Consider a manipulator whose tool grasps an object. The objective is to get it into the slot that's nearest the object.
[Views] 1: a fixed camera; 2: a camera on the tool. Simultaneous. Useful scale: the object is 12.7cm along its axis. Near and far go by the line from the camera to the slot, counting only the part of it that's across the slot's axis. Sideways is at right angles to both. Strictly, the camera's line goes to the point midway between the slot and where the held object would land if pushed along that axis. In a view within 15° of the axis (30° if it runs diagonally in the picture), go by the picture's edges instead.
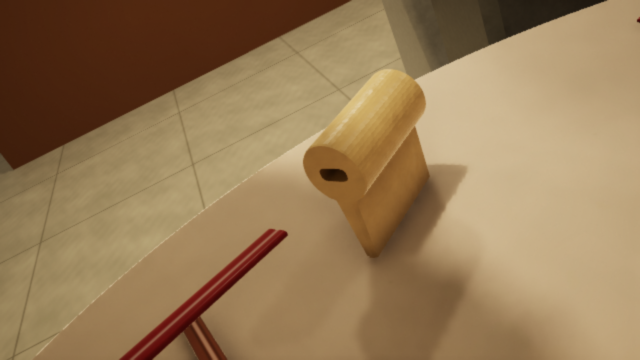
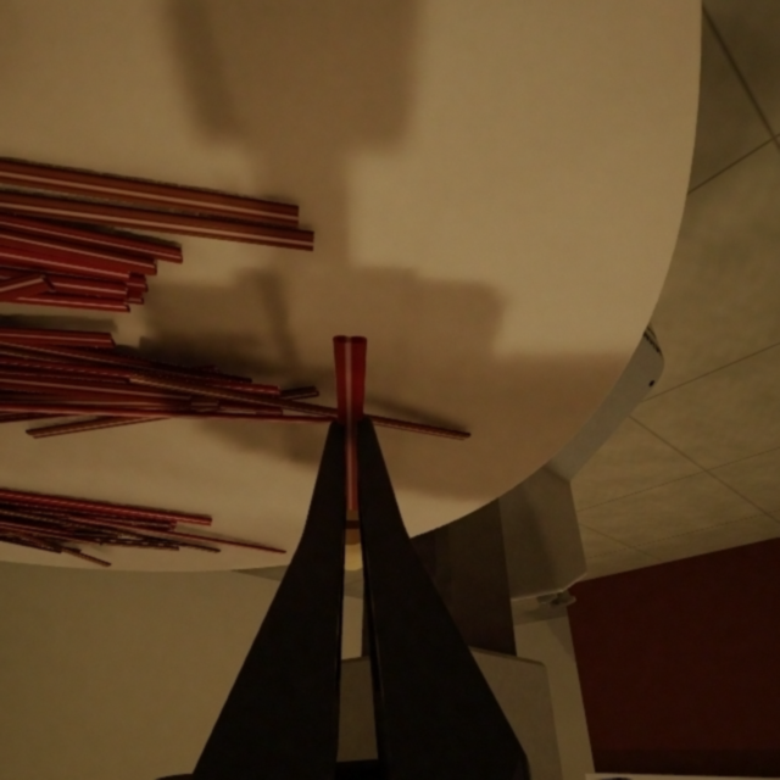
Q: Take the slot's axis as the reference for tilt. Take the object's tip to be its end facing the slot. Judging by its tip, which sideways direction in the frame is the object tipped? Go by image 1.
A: Right
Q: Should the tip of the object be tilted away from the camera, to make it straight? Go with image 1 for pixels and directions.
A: No
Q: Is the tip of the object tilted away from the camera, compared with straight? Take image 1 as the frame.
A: Yes
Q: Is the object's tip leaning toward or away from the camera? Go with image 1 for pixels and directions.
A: It's leaning away from the camera.
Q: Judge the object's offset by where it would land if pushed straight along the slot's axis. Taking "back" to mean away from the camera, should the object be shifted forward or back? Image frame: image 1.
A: back
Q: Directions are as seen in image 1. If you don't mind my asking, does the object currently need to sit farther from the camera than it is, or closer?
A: farther
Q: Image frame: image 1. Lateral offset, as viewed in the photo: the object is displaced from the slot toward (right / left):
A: Left
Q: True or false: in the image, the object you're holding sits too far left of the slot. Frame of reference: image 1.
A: True
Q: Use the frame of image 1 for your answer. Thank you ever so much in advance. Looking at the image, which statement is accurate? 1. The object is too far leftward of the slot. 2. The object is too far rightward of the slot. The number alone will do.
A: 1
